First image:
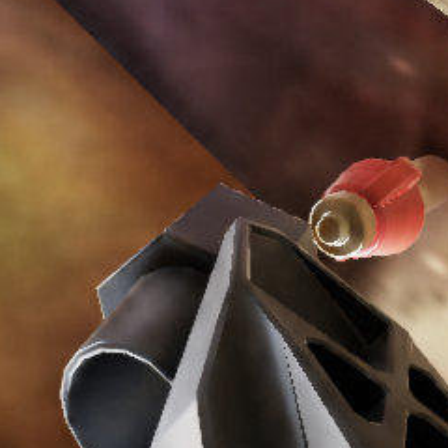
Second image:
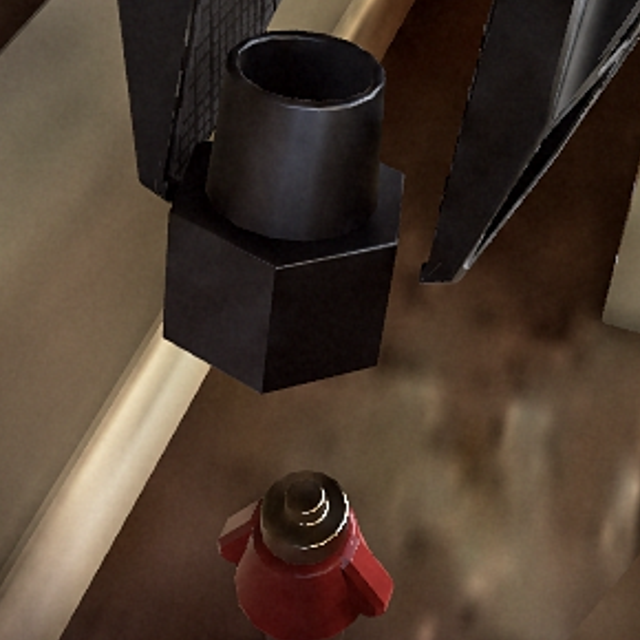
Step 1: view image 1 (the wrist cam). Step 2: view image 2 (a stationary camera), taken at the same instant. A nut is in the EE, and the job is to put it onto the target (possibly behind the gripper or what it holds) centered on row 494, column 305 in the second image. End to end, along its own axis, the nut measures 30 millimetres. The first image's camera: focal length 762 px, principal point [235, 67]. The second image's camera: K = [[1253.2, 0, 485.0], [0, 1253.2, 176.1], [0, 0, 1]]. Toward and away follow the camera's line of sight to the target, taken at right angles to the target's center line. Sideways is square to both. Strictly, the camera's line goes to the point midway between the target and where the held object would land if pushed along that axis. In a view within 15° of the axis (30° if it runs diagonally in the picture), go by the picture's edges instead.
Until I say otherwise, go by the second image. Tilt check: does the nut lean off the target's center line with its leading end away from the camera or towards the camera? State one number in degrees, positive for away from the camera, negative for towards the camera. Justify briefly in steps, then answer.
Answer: Leading end at [278, 315]
30 mm back along its center line: [307, 64]
If it were straight, that would be at [274, 105]
The difference has a component of 47.7 px away from the camera
At about 7.38 px/mm, that's 47.7 / 7.38 = 6.5 mm
Its rear end leans asin(6.5 / 30) = 13° that way, so its leading end points towards the camera
So: -13
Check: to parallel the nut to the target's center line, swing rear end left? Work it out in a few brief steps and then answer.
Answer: Leading end at [278, 315]
30 mm back along its center line: [307, 64]
If it were straight, that would be at [274, 105]
The difference has a component of 33.3 px right
At about 11.19 px/mm, that's 33.3 / 11.19 = 3.0 mm
Its rear end leans asin(3.0 / 30) = 6° that way, so its leading end points left
So: yes
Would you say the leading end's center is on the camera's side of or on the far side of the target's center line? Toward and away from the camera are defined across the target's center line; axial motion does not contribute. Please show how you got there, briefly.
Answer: The second image: leading end at [278, 315], target at [305, 494]
The first image: leading end at [242, 274], target at [327, 231]
Let g be the gap along the axis, d the offset away from the second image's camera, and s the offset to the right in the second image
s ≈ -2.8 mm
In the second image it looks 18.4 mm out along the axis: 0.5 g + 0.87 d + 0.02 s = 18.4
In the first image it looks 12.3 mm out along the axis: 0.5 g - 0.62 d + 0.6 s = 12.3
Solving: g = 31.7 mm, d = 3.0 mm
So: far side
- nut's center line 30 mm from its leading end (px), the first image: [125, 415]
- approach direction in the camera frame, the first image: [0.55, -0.04, 0.84]
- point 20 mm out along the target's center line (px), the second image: [305, 401]
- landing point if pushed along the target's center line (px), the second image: [281, 474]
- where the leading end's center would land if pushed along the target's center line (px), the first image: [346, 222]
